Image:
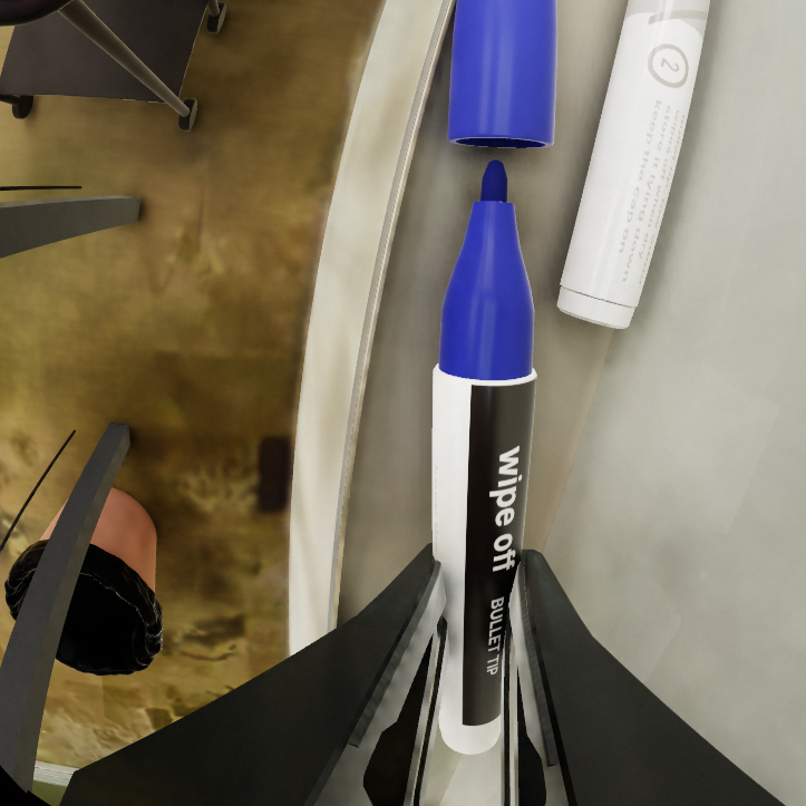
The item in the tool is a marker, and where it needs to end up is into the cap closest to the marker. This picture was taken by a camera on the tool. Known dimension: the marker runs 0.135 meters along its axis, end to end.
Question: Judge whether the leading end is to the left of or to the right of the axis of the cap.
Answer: Left

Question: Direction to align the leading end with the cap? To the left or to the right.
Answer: Right

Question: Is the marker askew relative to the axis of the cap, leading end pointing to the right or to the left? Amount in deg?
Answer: 0°

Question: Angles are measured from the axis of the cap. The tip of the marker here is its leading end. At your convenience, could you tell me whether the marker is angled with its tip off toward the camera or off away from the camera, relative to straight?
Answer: Away

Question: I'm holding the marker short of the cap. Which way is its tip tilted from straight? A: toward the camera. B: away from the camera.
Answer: B

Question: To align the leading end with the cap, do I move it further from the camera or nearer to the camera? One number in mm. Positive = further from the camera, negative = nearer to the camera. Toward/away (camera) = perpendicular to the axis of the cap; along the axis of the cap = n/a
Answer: 5.1

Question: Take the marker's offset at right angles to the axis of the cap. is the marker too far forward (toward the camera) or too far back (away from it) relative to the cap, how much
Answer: too far forward, 5.1 mm
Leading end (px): x=495, y=158
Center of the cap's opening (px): x=500, y=142
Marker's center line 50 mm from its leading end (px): x=481, y=453
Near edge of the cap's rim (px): x=501, y=138
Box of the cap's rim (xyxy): [455, 137, 545, 147]
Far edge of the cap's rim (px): x=500, y=146
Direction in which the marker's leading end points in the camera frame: [0.05, -0.97, -0.23]
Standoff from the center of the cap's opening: 3.1 mm
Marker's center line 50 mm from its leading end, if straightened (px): x=484, y=439
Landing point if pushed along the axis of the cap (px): x=496, y=139
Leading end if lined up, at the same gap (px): x=499, y=160
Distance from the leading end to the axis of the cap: 5.1 mm
